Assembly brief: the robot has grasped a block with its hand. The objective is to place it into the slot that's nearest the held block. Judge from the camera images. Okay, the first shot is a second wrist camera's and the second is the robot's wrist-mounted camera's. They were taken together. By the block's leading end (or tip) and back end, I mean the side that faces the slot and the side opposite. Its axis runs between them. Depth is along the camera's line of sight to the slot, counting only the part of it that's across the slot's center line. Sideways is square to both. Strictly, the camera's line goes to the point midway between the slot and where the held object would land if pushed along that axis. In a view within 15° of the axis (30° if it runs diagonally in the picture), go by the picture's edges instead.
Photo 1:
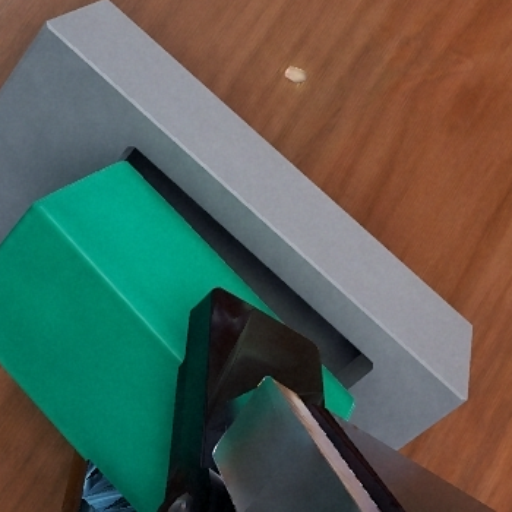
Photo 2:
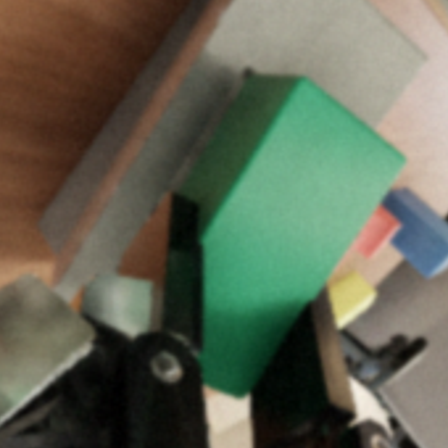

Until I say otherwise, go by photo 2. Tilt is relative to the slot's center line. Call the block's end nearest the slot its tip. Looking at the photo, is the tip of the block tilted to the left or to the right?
To the left.
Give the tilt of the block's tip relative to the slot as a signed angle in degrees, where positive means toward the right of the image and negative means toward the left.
-7°
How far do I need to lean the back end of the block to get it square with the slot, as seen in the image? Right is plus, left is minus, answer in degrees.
-7°
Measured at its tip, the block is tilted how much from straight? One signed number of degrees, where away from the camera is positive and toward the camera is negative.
+3°
